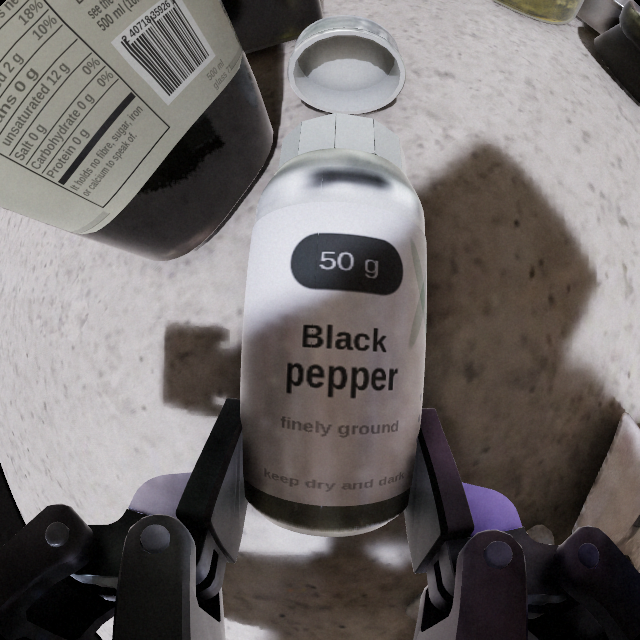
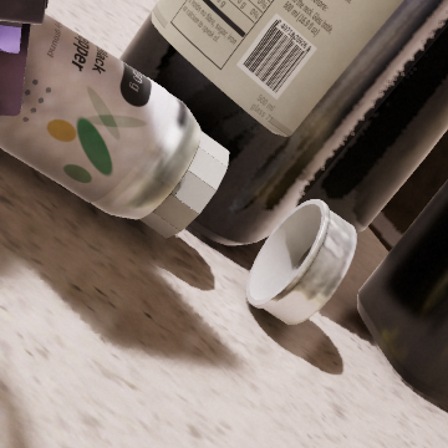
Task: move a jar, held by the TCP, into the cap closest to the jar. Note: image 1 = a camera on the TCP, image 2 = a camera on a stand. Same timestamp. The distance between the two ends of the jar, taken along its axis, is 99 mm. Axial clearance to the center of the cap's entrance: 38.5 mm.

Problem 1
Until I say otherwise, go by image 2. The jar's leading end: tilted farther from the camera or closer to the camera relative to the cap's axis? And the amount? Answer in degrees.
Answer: 1.3° closer
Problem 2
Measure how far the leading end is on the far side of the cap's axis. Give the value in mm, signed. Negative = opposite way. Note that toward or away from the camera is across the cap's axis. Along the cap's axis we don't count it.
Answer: 2.4
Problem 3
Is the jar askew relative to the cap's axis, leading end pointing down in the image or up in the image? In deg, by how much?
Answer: 0.6° down
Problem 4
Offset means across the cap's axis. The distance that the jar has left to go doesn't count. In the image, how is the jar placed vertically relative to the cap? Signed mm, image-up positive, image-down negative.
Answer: -1.3 mm
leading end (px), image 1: [342, 156]
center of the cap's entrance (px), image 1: [346, 76]
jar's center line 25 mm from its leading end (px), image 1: [340, 229]
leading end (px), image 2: [194, 192]
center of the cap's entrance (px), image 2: [286, 252]
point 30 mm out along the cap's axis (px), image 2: [217, 204]
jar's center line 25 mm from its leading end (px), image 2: [135, 150]
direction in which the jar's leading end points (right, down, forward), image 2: [0.75, 0.55, 0.37]
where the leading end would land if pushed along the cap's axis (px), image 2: [281, 253]
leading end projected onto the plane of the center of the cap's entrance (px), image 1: [341, 80]
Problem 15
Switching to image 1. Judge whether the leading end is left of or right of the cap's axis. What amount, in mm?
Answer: 1.9 mm left
